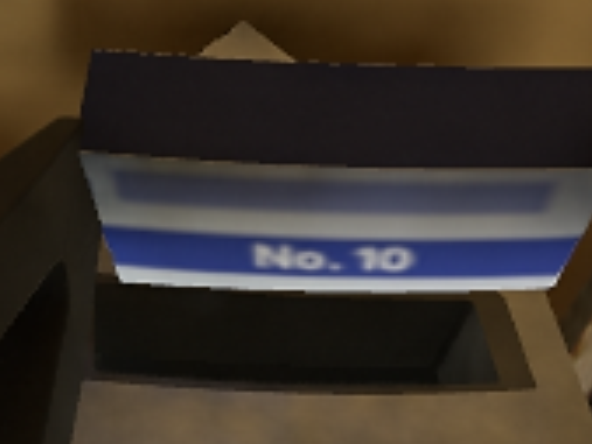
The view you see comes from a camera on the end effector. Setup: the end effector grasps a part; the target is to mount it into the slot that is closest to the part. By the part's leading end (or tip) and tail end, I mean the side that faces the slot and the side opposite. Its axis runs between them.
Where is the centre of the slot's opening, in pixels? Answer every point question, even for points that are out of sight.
(298,339)
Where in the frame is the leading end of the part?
(337,244)
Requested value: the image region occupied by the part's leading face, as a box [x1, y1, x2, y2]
[119, 188, 554, 290]
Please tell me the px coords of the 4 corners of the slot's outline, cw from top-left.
(91,280), (473,298), (501,383), (94,374)
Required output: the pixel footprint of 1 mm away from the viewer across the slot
6.0
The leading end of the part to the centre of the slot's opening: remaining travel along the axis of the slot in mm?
19.4 mm
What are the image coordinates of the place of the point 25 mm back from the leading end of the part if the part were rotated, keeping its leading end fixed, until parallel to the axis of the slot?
(402,88)
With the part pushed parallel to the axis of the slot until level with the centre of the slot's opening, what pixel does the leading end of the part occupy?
(297,339)
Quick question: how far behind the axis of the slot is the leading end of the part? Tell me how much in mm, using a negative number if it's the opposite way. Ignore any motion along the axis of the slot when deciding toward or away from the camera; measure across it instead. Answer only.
-0.1
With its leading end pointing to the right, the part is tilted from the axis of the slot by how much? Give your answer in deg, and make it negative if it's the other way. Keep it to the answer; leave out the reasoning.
8
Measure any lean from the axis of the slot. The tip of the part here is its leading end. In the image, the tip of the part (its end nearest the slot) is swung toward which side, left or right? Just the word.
right
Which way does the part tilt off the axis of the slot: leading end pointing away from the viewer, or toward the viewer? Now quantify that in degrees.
away, 16°
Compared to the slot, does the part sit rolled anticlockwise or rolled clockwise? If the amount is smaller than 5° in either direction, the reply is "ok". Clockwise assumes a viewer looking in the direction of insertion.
clockwise
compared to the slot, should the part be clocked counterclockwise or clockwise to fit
counterclockwise
